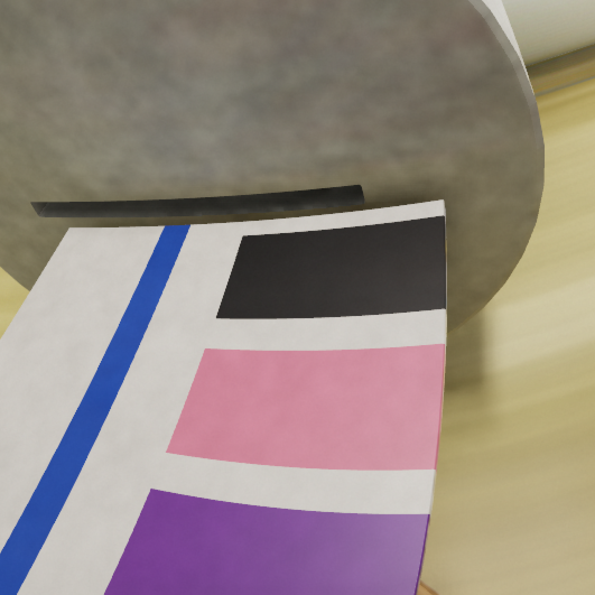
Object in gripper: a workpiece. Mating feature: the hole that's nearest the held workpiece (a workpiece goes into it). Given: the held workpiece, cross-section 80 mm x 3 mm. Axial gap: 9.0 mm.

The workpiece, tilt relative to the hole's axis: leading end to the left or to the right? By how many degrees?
left, 1°
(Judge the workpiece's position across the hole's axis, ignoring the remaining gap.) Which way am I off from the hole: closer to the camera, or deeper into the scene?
Closer to the camera.
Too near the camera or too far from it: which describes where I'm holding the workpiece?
Too near the camera.
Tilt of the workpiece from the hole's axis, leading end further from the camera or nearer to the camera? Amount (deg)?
0°
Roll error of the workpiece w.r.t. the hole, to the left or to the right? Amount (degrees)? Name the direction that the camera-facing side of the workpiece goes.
left, 1°
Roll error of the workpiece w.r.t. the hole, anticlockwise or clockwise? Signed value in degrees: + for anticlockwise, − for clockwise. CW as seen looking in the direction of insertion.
1
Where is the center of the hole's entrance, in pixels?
(176, 207)
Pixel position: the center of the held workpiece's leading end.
(235, 226)
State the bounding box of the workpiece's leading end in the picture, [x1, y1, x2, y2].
[69, 198, 443, 235]
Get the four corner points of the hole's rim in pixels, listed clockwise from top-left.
(29, 201), (361, 184), (365, 204), (39, 217)
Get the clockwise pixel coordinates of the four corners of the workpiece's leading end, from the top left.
(69, 226), (442, 198), (443, 210), (75, 235)
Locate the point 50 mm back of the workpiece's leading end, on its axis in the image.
(146, 464)
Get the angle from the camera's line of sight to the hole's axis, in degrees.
50°
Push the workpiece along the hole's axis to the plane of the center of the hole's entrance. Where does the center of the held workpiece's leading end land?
(246, 194)
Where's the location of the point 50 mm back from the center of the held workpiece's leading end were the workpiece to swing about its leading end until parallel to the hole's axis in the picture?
(142, 462)
